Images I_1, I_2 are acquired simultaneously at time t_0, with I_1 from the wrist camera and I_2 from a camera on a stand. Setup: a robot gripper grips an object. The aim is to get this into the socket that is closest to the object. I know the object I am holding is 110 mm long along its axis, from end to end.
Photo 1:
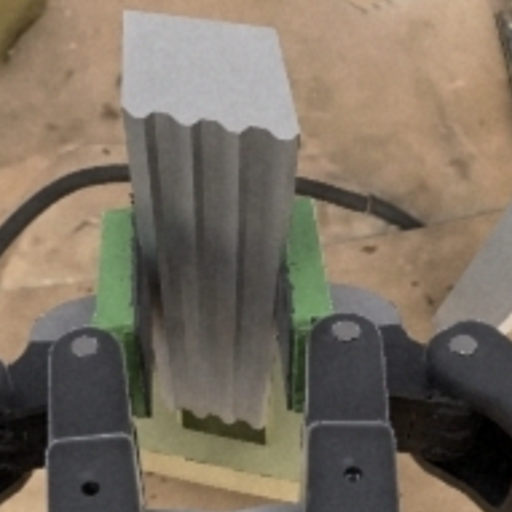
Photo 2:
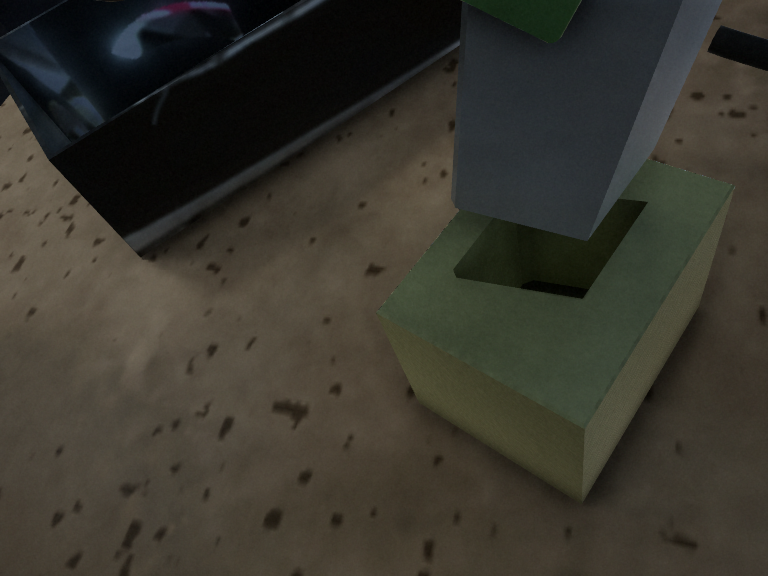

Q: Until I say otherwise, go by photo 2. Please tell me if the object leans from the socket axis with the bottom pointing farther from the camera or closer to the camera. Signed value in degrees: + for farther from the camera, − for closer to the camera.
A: +4
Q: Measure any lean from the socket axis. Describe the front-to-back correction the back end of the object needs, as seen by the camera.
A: Leaning away from the camera
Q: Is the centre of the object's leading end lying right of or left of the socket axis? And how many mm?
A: Right, 1.4 mm
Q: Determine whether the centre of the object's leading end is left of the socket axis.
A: No
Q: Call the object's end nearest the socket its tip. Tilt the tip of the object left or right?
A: Right
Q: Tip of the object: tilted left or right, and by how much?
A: Left by 11°
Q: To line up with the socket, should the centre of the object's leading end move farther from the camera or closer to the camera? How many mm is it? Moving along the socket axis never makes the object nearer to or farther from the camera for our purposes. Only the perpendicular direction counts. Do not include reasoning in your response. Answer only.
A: Closer, 3.4 mm
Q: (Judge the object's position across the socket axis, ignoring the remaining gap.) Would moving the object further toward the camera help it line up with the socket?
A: Yes
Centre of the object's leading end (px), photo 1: [209, 374]
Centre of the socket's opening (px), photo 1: [222, 389]
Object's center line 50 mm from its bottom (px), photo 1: [207, 274]
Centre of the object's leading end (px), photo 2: [552, 175]
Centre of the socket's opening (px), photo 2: [548, 238]
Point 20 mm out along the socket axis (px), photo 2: [544, 176]
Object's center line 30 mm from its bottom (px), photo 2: [583, 57]
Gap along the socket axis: 16.6 mm
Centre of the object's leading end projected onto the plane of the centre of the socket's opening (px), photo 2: [554, 226]
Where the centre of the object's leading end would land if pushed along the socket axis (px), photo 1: [209, 389]
